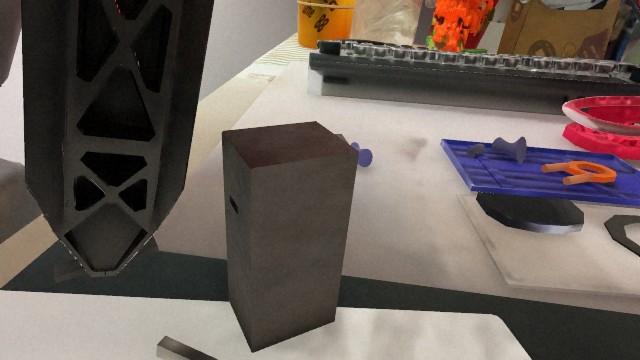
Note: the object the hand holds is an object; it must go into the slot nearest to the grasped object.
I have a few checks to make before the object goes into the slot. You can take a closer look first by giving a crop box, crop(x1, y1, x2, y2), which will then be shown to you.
crop(0, 60, 300, 360)
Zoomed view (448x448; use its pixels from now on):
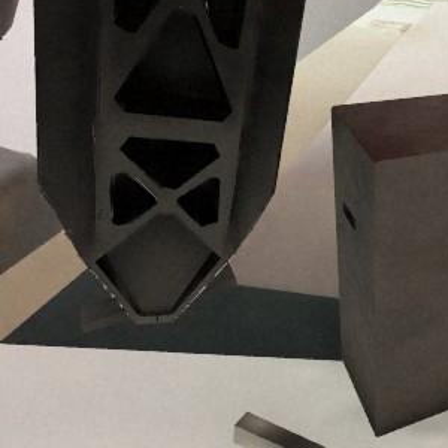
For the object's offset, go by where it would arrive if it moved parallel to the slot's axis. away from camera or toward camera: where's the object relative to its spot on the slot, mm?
away from camera, 7.7 mm
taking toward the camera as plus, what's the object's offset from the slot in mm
-7.7 mm
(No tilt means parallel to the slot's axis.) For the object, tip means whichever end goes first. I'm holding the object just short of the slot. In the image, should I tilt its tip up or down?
Down
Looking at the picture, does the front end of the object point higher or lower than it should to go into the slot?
higher
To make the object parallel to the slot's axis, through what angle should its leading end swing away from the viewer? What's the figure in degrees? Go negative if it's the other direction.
2
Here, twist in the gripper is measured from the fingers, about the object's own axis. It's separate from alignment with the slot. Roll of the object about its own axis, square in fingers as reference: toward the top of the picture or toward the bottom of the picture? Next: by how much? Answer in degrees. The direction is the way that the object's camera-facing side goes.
6° up
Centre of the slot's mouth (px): [348, 215]
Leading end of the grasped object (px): [234, 273]
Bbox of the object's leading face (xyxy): [230, 261, 237, 285]
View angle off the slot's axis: 76°
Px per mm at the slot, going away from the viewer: 1.3
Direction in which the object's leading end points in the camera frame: [0.87, -0.26, 0.43]
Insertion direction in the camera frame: [0.87, -0.16, 0.46]
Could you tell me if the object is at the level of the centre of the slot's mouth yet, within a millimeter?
No
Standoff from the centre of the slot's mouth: 20.5 mm
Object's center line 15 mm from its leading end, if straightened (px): [138, 294]
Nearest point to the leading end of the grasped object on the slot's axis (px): [229, 238]
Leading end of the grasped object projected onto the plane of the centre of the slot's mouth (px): [345, 248]
